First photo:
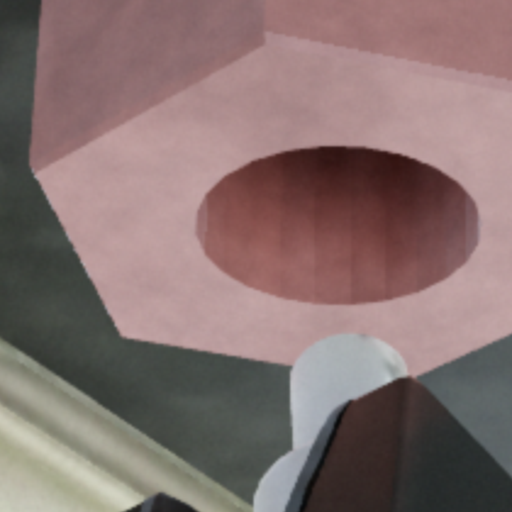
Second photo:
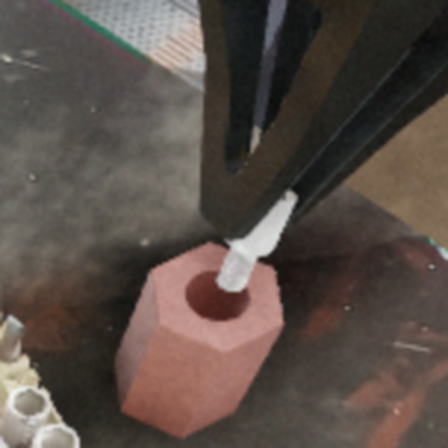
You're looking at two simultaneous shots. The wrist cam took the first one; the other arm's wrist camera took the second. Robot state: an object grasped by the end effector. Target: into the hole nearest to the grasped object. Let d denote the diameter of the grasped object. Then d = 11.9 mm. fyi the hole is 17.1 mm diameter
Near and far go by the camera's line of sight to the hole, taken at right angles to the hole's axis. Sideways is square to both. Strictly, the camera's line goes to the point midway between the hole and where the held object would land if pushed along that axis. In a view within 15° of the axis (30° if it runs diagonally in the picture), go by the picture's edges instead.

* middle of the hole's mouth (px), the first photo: (338,228)
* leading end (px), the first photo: (348,373)
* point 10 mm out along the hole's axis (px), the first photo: (336,371)
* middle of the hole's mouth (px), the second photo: (217,295)
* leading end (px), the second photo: (229,284)
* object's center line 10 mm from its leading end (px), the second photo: (246,248)
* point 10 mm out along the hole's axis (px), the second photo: (231,267)
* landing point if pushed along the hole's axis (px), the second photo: (218,306)
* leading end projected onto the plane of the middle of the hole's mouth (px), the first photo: (349,261)
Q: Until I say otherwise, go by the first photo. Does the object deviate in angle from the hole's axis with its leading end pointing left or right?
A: left
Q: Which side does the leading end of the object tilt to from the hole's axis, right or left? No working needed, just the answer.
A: left
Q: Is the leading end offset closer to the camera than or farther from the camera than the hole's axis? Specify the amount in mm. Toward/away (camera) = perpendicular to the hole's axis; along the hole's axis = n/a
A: 4 mm farther
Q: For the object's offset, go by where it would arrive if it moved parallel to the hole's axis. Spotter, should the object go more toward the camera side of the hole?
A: Yes
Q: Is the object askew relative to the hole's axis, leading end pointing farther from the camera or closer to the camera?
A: farther
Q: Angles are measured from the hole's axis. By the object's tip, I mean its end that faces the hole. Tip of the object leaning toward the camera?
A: No
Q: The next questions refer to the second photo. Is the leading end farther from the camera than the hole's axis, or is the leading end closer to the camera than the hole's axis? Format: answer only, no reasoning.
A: closer
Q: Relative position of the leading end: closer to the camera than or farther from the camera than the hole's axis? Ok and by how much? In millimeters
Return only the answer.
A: 3 mm closer
